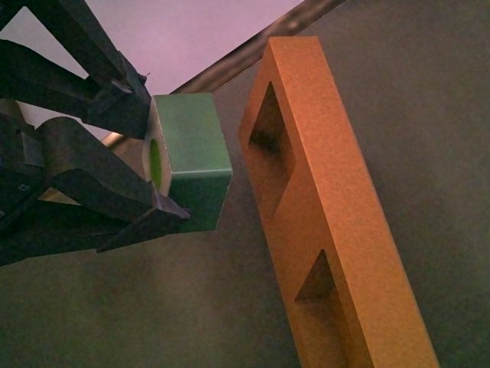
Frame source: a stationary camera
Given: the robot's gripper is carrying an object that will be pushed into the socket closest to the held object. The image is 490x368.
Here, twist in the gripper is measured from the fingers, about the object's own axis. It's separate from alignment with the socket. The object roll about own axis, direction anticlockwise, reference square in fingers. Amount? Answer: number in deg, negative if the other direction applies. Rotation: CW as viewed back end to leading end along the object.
-1
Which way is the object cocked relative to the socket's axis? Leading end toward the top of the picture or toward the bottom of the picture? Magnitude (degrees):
up, 1°
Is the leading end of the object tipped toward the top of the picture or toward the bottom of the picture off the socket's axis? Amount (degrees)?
up, 1°
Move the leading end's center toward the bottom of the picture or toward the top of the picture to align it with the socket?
up
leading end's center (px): (213, 162)
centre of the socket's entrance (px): (270, 152)
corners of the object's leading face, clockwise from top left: (211, 89), (234, 172), (215, 232), (195, 153)
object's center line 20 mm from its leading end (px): (159, 165)
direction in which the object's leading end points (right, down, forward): [0.95, -0.07, 0.29]
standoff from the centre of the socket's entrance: 21.3 mm
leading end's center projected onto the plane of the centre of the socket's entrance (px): (268, 159)
